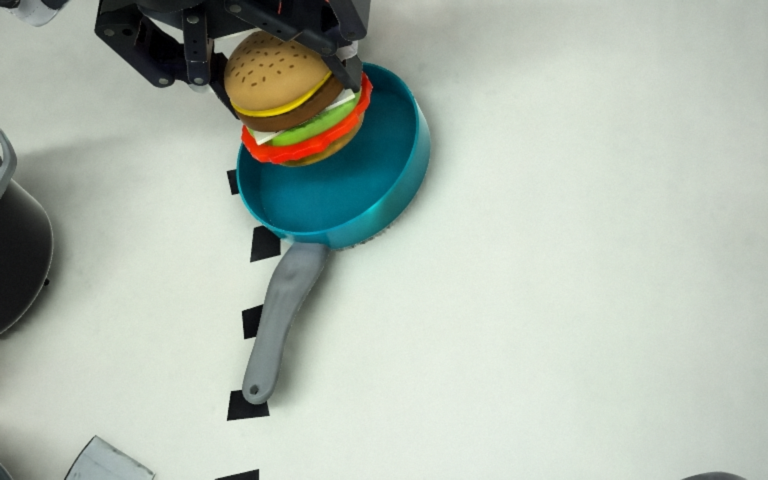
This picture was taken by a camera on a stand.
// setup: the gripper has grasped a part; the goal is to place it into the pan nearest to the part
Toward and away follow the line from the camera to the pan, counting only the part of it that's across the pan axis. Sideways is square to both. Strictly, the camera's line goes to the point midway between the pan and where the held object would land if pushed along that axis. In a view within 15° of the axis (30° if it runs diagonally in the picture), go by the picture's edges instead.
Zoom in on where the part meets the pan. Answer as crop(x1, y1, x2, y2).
crop(210, 50, 500, 340)
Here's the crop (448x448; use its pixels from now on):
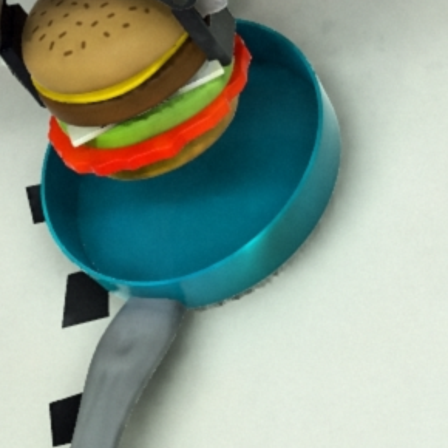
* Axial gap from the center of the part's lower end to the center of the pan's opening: 14 mm
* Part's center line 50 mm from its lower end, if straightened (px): [103, 51]
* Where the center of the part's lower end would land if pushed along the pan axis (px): [181, 146]
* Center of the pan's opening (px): [179, 148]
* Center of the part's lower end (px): [164, 125]
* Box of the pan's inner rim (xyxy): [45, 21, 318, 281]

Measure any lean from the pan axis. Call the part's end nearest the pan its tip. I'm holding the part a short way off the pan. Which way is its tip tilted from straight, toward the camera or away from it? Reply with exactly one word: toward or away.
toward
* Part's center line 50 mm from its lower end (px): [105, 22]
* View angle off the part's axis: 57 degrees
